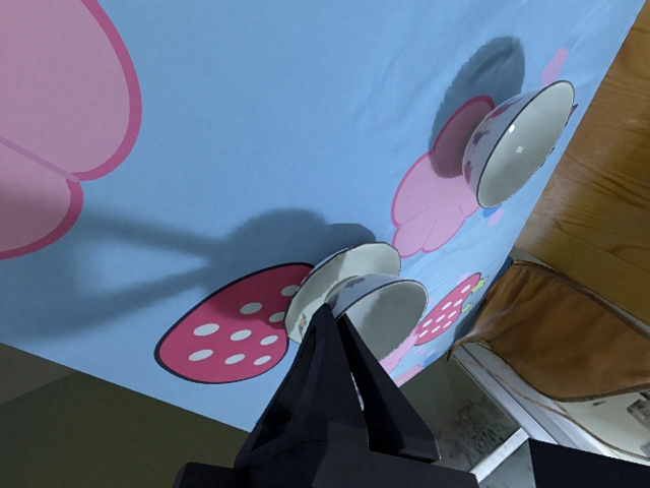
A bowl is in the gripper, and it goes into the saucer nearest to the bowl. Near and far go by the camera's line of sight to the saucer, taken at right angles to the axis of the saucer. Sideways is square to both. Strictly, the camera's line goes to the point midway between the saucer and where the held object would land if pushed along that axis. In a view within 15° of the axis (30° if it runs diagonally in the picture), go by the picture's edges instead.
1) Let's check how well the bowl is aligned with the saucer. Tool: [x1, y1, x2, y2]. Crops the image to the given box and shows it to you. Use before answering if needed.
[190, 180, 440, 430]
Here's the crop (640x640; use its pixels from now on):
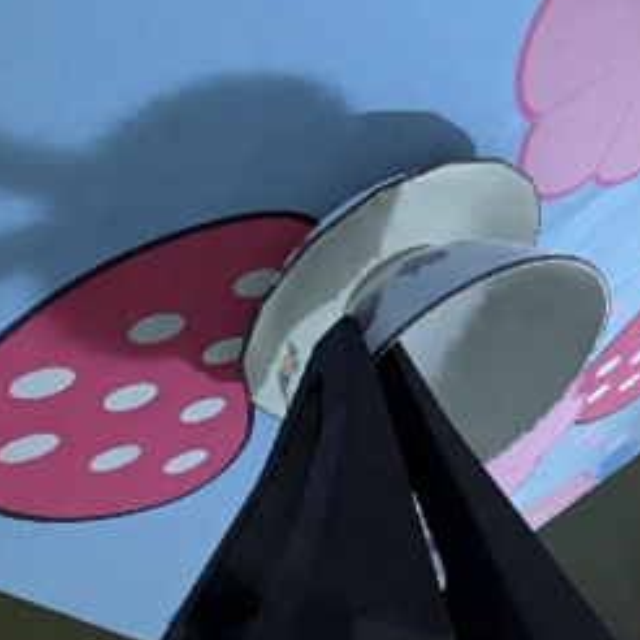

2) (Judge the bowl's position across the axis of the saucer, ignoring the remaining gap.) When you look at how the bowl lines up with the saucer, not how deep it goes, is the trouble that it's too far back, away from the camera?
No

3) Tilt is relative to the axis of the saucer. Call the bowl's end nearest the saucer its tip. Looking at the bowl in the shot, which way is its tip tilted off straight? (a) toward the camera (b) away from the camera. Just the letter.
b

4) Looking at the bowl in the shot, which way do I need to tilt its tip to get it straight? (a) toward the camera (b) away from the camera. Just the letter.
a

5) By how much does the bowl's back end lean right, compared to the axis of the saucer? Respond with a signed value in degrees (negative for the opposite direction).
-1

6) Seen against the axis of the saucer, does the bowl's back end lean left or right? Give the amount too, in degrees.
left, 1°
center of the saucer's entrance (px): (405, 303)
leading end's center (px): (401, 296)
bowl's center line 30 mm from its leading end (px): (458, 373)
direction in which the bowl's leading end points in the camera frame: [-0.44, -0.53, 0.73]
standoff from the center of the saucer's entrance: 0.63 cm
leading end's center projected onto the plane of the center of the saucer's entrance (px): (390, 282)
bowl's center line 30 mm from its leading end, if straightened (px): (462, 375)
